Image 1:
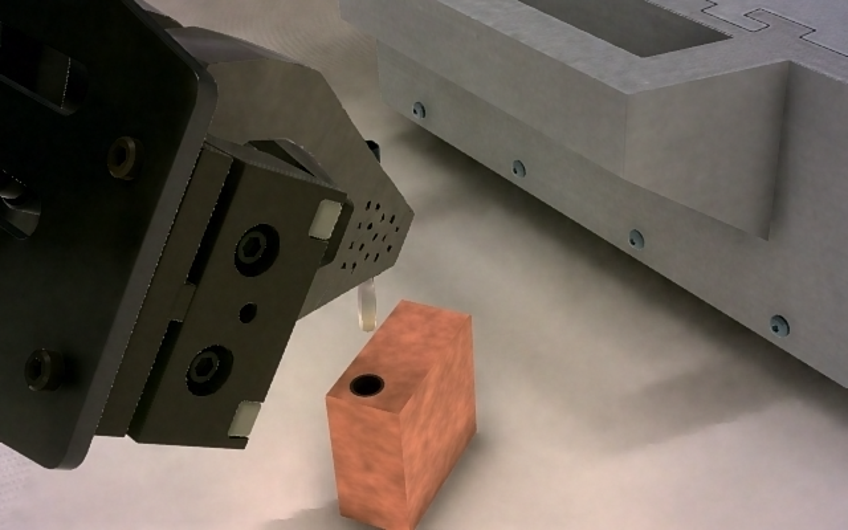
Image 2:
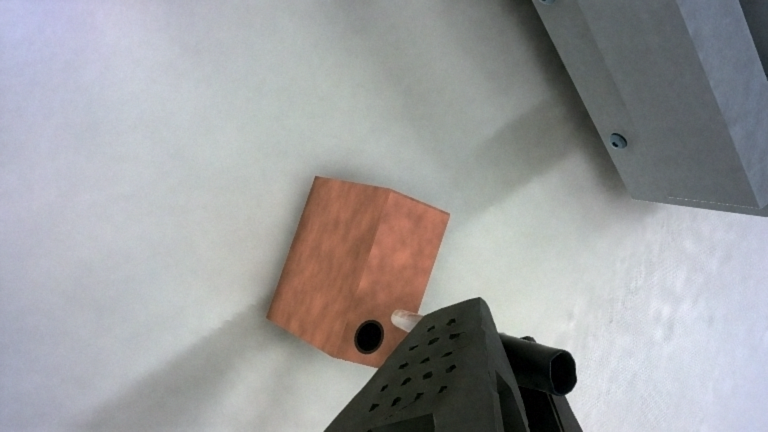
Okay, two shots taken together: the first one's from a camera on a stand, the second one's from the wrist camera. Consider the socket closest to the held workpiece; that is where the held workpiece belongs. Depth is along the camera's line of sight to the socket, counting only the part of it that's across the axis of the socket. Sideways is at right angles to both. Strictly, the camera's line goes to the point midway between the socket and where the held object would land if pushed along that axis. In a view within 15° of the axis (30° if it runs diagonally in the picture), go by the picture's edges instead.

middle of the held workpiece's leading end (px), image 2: (396, 317)
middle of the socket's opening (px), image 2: (369, 337)
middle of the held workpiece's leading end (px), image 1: (367, 329)
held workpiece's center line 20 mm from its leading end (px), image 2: (461, 336)
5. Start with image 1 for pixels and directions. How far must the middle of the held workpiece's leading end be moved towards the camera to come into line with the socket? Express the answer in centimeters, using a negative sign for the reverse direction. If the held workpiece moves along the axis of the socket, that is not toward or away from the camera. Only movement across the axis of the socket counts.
0.66
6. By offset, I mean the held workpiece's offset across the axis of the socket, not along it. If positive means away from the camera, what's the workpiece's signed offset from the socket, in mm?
+6.6 mm
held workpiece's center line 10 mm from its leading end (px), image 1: (367, 289)
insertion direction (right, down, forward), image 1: [0.06, 0.83, 0.56]
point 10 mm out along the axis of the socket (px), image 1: (363, 348)
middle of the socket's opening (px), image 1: (367, 385)
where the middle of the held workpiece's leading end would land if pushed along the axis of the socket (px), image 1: (371, 365)
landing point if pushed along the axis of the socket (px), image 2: (370, 306)
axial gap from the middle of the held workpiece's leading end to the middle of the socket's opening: 0.98 cm
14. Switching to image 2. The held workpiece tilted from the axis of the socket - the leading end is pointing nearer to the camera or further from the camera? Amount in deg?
nearer, 1 degree
